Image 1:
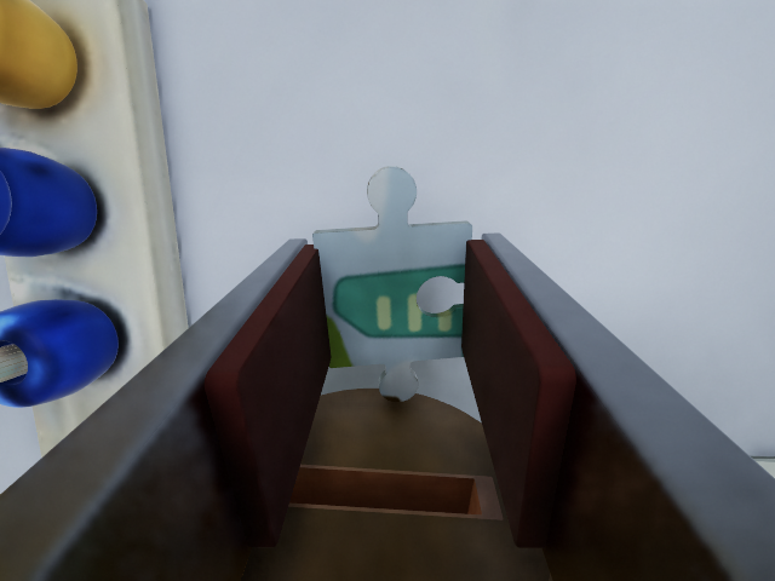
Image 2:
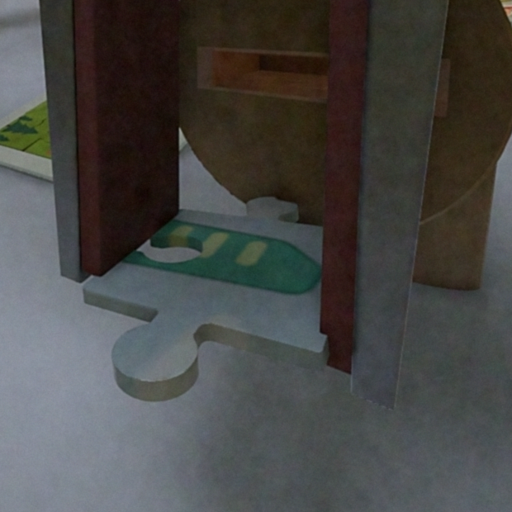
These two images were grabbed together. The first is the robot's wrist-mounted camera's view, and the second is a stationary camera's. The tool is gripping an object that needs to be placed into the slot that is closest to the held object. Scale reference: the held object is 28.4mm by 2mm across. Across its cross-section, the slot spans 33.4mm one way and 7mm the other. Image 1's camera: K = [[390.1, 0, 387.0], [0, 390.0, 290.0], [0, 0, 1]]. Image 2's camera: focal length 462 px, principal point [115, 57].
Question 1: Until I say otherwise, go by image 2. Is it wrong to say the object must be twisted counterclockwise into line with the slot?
Yes
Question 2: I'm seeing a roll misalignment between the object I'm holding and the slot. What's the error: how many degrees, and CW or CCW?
7.0° CCW
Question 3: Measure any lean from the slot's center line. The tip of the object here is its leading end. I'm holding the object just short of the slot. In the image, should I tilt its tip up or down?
Up
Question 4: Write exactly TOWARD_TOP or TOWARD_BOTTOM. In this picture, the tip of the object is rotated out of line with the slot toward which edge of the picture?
TOWARD_BOTTOM
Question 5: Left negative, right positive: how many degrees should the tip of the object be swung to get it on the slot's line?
4.9°
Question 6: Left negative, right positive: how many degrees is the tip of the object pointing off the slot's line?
-4.9°
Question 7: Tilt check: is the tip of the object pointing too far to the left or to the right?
left
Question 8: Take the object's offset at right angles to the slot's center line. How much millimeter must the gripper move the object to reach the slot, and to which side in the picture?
2.7 mm to the right
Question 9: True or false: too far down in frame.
True
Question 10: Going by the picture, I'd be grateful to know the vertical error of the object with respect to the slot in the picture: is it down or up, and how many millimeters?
Down, 23.1 mm
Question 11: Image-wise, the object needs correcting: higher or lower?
Higher
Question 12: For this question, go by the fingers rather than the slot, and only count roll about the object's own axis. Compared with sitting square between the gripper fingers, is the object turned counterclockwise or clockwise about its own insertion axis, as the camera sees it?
Counterclockwise
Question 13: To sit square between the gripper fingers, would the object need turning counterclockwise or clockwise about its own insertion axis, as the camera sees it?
Clockwise
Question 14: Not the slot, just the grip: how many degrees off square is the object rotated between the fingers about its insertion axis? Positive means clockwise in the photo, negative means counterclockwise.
-6.7°
